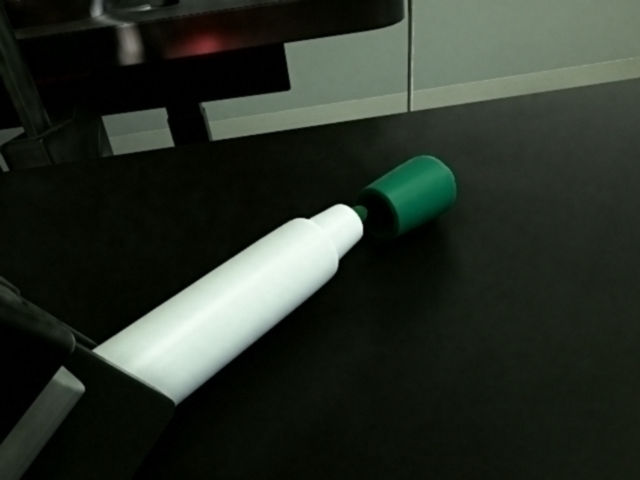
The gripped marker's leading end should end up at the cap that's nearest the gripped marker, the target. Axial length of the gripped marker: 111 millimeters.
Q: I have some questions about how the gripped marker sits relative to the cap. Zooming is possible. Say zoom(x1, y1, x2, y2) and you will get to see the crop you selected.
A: zoom(220, 140, 450, 370)
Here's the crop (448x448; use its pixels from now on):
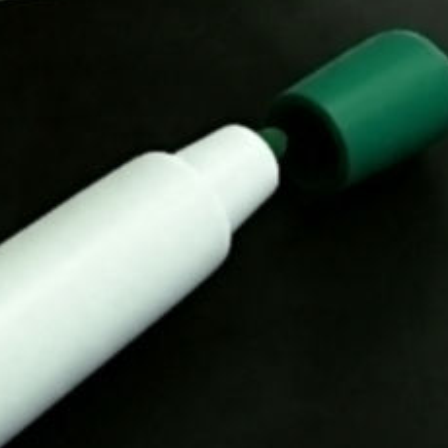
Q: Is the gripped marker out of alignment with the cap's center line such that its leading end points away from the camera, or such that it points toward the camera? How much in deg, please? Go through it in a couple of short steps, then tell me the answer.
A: If it were straight, the gripped marker would be seen about 55° from end-on
It's seen about 48° from end-on
Its tail end leans 55 - 48 = 7° toward the camera, so its leading end points away from the camera
Answer: 7 degrees away
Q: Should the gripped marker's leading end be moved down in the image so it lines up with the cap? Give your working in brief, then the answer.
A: Leading end at (278, 137), cap at (304, 146)
Gap along the axis ≈ 2.6 mm
Pushed straight in, it lands at (292, 130)
Its miss has a component of 19.6 px up in the image
Scale that way ≈ 7.18 px/mm
Offset = 19.6 / 7.18 = 2.7 mm
Answer: Yes
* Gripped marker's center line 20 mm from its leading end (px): (184, 207)
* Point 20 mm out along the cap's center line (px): (194, 208)
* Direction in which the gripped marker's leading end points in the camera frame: [0.65, -0.47, 0.60]
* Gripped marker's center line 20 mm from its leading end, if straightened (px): (166, 199)
